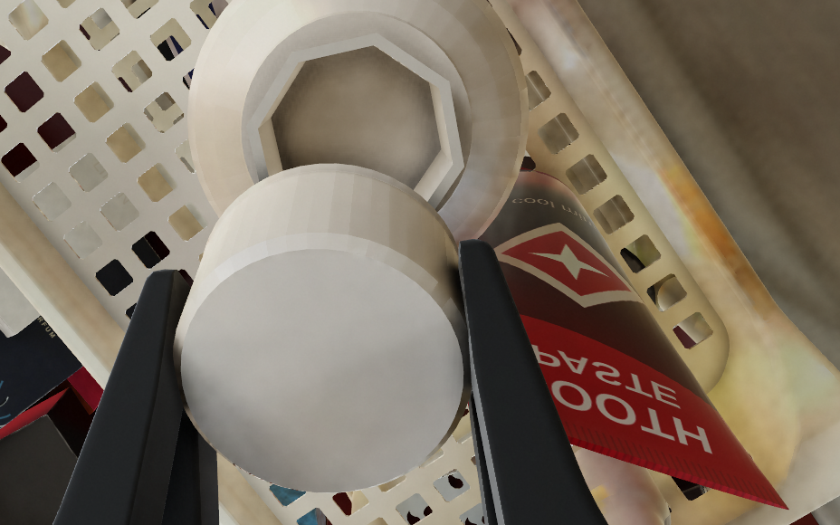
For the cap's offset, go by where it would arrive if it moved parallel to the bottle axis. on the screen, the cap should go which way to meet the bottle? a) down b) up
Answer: b
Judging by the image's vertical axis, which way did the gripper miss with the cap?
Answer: Down
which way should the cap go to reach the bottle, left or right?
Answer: right
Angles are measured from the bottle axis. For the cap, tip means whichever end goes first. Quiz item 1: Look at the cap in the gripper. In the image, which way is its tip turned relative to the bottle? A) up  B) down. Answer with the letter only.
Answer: A
